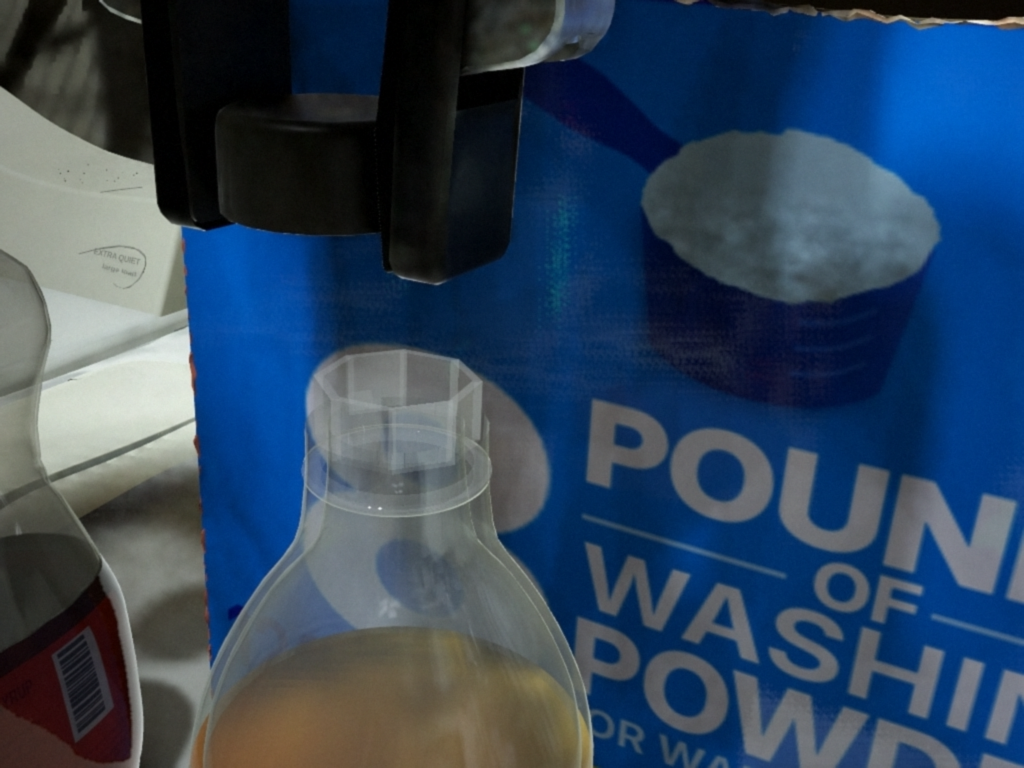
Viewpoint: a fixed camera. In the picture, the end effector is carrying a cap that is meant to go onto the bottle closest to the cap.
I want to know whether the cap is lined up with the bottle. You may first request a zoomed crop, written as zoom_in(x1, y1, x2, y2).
zoom_in(40, 0, 620, 580)
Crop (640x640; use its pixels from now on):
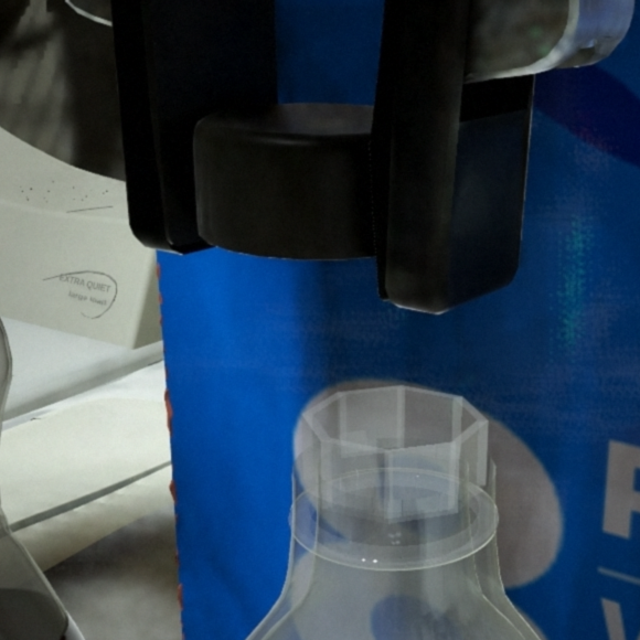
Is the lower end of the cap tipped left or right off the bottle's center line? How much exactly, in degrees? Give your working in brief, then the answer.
Lower end at (325, 229)
10 mm back along its center line: (322, 146)
If it were straight, that would be at (324, 146)
The difference has a component of 2.1 px left
At about 8.56 px/mm, that's 2.1 / 8.56 = 0.2 mm
Its tail end leans asin(0.2 / 10) = 1° that way, so its lower end points right
Answer: Right, 1 degree
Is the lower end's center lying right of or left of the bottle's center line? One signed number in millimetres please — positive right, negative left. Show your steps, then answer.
Lower end at (325, 229), bottle at (395, 416)
Gap along the axis ≈ 25.6 mm
Pushed straight on, it lands at (327, 423)
Its miss has a component of 67.2 px left
Scale that way ≈ 7.65 px/mm
Offset = 67.2 / 7.65 = 8.8 mm
Answer: -8.8
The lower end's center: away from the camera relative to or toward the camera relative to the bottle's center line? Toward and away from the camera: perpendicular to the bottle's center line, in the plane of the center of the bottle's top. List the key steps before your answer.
Lower end at (325, 229), bottle at (395, 416)
Gap along the axis ≈ 25.6 mm
Pushed straight on, it lands at (327, 423)
Its miss has a component of 7.0 px toward the camera
Scale that way ≈ 2.92 px/mm
Offset = 7.0 / 2.92 = 2.4 mm
Answer: Toward
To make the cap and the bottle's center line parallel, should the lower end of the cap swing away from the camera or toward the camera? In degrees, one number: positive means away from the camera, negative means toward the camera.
0
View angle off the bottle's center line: 68 degrees
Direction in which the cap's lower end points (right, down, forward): [-0.03, 0.92, 0.38]
